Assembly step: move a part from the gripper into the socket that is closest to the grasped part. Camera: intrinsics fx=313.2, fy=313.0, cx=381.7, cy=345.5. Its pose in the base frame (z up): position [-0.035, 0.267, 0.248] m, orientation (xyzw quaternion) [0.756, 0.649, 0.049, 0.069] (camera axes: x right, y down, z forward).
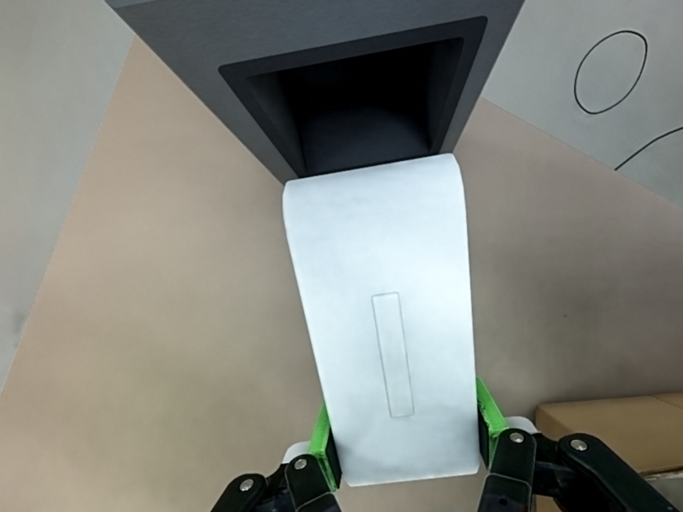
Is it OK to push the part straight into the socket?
No. Swing the part's back end 9.1° nearer to the camera, pivoting on its leading end. Then slide it straight in.
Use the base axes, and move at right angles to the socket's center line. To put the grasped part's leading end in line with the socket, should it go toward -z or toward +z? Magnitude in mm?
+z, 0.2 mm
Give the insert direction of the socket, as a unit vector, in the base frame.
[-1.00, 0.00, 0.00]
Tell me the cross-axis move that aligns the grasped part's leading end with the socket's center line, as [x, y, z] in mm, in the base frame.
[0.0, -0.2, 0.2]
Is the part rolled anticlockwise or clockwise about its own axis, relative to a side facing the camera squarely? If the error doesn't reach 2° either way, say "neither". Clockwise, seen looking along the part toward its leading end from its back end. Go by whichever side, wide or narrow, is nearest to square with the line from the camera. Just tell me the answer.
neither
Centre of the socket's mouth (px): x=362, y=125
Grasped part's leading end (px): x=370, y=174
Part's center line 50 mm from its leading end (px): x=387, y=294
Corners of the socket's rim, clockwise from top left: x=241, y=77, x=467, y=35, x=430, y=152, x=306, y=174
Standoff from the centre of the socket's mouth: 18.3 mm
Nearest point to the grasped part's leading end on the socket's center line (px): x=369, y=174
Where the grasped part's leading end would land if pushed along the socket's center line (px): x=363, y=126
